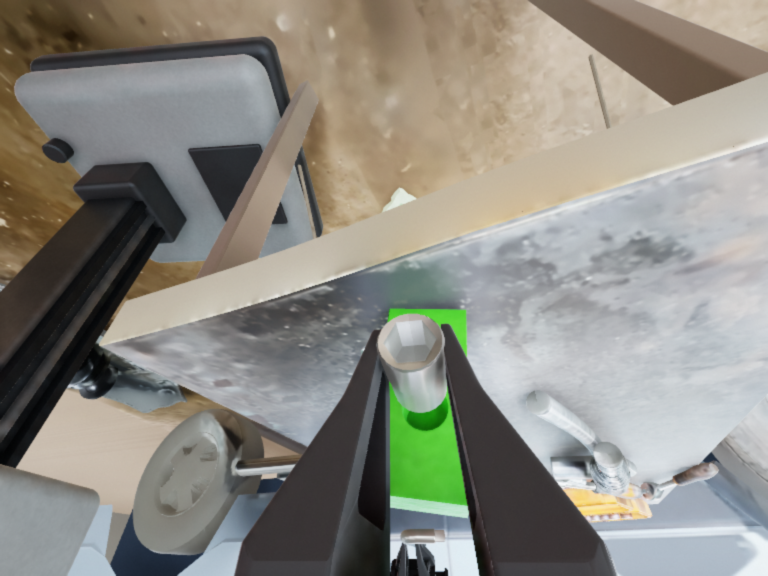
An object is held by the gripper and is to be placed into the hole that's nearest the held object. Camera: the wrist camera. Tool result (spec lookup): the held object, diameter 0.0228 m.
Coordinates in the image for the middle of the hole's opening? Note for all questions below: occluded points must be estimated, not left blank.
(424, 406)

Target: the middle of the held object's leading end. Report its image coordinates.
(420, 387)

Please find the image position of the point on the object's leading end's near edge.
(425, 413)

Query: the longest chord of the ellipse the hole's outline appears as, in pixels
47 px

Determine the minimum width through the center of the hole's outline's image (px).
46 px

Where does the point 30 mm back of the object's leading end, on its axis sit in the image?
(412, 351)

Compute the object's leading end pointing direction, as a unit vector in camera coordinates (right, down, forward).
[0.18, 0.63, 0.76]

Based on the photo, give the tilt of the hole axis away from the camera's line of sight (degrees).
21°

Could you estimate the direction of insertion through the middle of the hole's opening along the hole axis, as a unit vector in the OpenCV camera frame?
[0.16, 0.64, 0.75]

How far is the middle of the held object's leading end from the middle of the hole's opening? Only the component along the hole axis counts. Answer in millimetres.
40.4 mm

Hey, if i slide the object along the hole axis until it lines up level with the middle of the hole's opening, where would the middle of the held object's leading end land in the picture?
(426, 420)

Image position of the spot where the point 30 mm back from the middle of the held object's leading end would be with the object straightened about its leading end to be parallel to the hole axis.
(413, 351)

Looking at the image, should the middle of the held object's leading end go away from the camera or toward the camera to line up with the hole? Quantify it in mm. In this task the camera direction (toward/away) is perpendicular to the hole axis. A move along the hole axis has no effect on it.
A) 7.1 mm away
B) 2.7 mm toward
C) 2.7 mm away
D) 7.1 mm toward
A

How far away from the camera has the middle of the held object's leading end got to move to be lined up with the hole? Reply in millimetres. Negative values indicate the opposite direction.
7.1

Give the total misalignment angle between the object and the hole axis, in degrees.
1°
